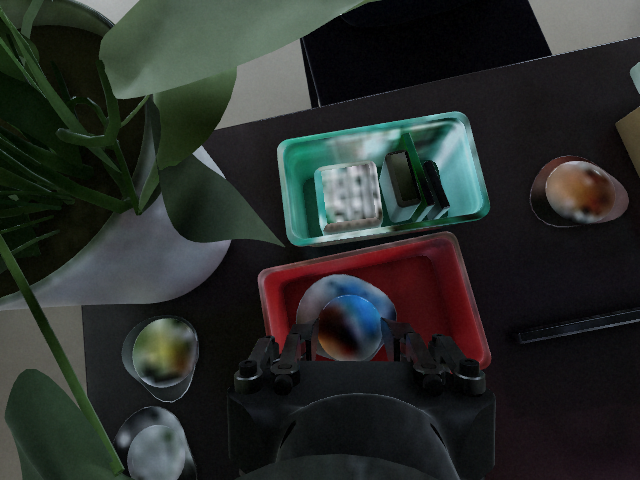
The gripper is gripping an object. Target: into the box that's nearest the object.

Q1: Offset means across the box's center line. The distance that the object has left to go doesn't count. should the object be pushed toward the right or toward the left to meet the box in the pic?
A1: toward the right
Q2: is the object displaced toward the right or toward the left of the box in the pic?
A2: toward the left
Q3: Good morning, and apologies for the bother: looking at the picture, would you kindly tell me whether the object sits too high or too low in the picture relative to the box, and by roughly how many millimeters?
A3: Too low, by 1.0 mm
